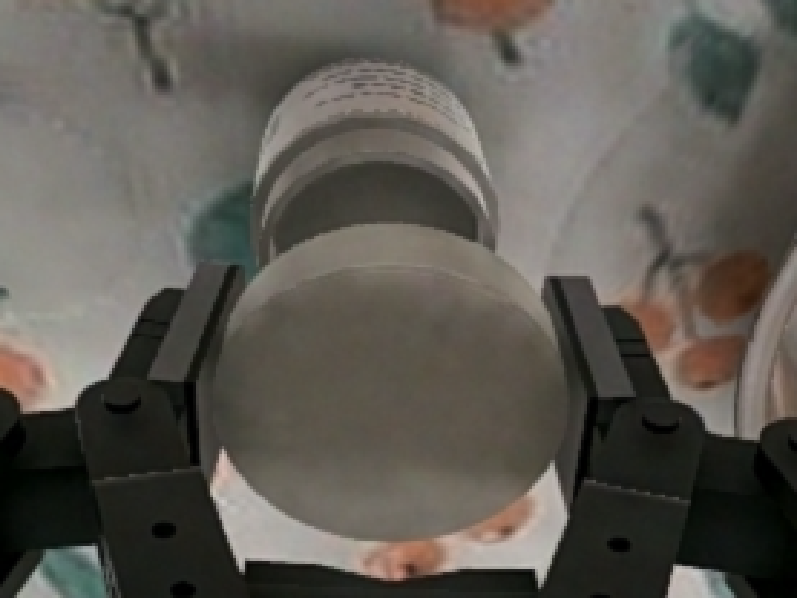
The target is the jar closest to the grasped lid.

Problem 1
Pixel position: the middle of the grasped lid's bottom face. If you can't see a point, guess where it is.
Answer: [390, 370]

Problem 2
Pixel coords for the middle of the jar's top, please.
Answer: [377, 260]

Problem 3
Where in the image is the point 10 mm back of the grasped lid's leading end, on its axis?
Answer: [390, 409]

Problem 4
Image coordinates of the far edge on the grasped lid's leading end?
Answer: [401, 493]

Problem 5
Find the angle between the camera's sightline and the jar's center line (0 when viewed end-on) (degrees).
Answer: 28

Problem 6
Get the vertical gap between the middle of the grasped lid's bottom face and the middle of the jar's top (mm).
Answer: 35.5

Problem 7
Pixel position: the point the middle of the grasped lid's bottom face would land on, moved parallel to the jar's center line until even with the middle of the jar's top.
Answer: [381, 261]

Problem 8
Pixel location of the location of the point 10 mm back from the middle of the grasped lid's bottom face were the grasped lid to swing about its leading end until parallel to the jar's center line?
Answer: [394, 408]

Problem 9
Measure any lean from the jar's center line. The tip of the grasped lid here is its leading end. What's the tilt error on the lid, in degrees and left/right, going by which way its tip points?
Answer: 3° right

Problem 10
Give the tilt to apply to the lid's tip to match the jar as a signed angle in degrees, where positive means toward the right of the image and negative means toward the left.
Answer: -3°

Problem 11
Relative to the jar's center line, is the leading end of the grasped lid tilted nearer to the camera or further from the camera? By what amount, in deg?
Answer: 1° nearer
